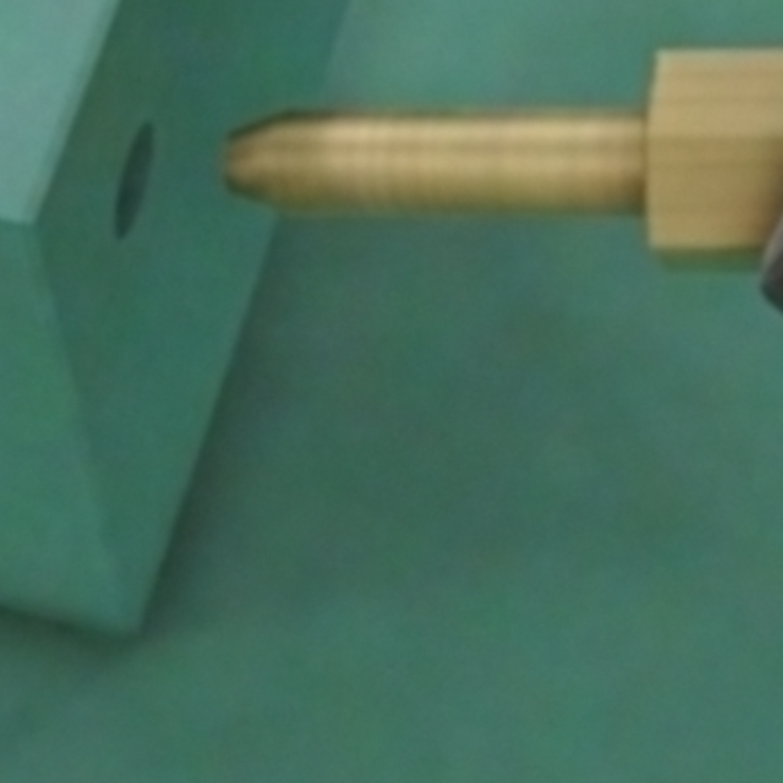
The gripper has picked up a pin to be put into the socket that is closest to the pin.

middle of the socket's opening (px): [134, 180]
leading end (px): [232, 162]
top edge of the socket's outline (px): [149, 120]
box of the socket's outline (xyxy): [114, 120, 154, 240]
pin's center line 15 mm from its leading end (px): [489, 162]
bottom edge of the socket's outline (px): [119, 241]
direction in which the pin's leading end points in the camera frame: [-0.97, -0.01, 0.24]
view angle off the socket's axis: 78 degrees
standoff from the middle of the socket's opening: 4.9 mm
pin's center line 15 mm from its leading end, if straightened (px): [487, 225]
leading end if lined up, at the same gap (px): [217, 201]
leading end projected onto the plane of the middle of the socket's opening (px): [150, 141]

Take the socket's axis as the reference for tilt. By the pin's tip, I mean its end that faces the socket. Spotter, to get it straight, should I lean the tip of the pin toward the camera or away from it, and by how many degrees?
Toward the camera, 9°

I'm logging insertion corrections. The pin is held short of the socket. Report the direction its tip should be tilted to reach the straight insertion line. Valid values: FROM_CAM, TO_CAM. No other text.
TO_CAM

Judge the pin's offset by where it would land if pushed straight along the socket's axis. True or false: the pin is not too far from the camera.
False

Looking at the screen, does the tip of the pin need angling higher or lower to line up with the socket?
Higher
